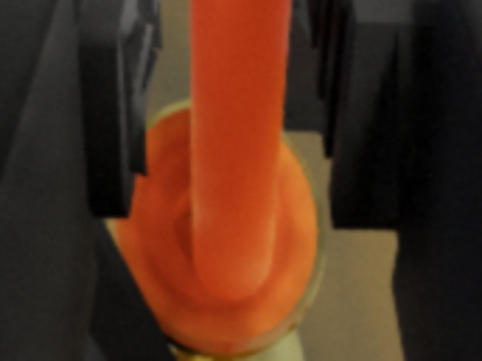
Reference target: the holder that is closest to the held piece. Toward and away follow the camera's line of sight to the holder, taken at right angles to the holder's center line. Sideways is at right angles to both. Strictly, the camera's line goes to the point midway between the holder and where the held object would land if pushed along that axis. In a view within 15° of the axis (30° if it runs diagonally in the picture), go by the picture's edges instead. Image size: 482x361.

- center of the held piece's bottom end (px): [232, 254]
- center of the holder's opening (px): [218, 207]
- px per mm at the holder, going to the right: 6.8
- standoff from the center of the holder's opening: 1.1 mm
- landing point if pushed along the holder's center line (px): [230, 258]
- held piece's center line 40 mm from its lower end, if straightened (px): [303, 92]
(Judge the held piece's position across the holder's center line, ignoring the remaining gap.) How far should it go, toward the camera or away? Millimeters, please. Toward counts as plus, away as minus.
-5.0 mm
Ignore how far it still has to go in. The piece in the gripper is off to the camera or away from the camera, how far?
To the camera, 5.0 mm.
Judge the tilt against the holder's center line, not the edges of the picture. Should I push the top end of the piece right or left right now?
Right
